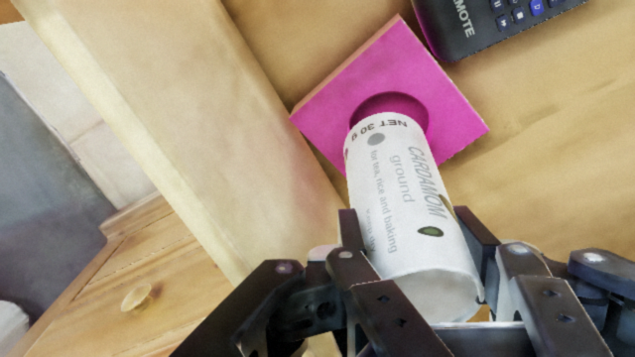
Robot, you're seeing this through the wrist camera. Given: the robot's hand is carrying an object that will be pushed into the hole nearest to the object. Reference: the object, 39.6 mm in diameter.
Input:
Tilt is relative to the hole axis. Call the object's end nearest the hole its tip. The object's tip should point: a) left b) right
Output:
b

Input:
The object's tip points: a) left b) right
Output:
a

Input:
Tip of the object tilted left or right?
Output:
Left

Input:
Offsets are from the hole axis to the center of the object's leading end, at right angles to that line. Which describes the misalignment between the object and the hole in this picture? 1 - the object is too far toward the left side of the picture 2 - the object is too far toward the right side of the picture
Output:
1

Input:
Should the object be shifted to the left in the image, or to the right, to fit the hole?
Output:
It should be shifted to the right.

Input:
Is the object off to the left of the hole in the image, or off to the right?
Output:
It's off to the left.

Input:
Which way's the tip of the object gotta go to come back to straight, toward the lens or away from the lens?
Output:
Away

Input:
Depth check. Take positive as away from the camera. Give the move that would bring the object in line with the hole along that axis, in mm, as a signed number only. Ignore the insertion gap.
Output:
+1.0
